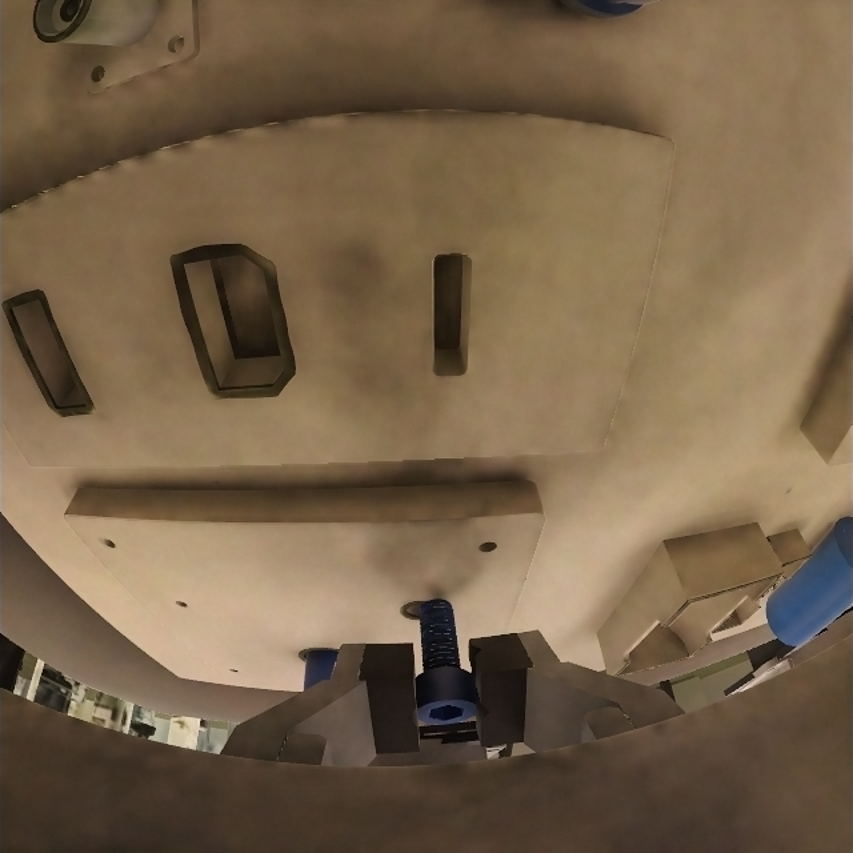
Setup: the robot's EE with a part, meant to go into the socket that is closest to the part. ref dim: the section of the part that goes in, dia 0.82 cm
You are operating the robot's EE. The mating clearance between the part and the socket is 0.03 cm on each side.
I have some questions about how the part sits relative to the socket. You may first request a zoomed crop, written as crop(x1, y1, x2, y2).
crop(330, 520, 570, 760)
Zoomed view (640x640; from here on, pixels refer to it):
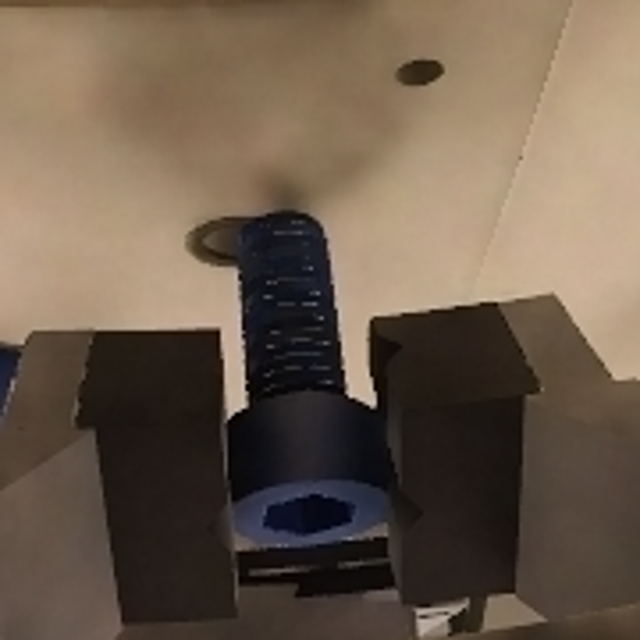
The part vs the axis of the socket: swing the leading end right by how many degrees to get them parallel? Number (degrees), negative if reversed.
+1.3
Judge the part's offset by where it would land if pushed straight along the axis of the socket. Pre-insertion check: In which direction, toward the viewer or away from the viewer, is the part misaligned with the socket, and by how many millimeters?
Toward the viewer, 7 mm
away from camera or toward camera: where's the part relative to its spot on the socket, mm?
toward camera, 7 mm
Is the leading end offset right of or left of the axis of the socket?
Right
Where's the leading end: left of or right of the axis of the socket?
Right
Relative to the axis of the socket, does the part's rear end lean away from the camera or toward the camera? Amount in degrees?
Toward, 12.7°
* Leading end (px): (281, 239)
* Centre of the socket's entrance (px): (249, 243)
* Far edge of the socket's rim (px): (251, 262)
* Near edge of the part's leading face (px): (280, 210)
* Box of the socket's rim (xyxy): [202, 223, 295, 261]
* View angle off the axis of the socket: 64.8°
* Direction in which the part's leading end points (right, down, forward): [-0.06, -0.47, 0.88]
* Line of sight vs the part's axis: 52.1°
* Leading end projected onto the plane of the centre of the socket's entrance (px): (279, 210)
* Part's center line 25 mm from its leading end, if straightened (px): (300, 504)
